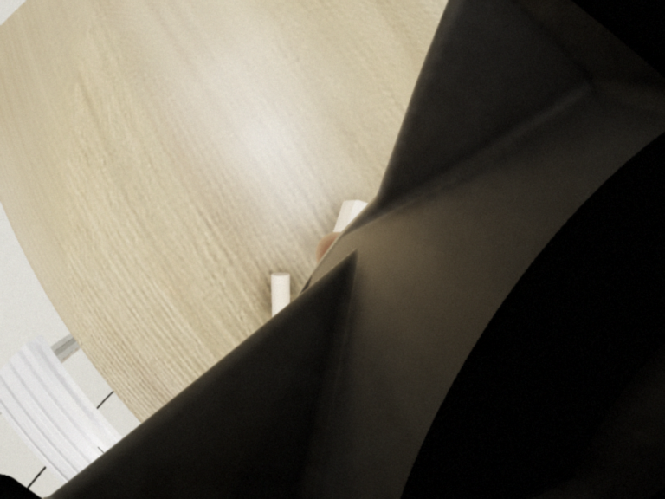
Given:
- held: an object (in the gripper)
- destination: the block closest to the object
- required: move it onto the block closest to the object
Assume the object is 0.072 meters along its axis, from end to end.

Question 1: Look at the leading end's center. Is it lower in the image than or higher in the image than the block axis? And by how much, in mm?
lower, 4 mm

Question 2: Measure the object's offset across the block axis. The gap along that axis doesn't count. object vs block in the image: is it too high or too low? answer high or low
low

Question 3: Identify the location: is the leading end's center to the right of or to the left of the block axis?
left

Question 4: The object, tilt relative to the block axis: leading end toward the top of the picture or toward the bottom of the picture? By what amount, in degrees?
up, 1 degree

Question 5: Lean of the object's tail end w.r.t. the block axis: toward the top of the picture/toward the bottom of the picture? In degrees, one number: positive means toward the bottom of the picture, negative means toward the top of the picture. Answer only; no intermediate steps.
+1
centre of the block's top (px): (378, 243)
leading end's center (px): (336, 252)
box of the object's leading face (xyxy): [315, 231, 357, 273]
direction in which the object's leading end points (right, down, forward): [-0.14, -0.14, 0.98]
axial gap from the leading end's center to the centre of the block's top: 0 mm
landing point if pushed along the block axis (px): (336, 252)
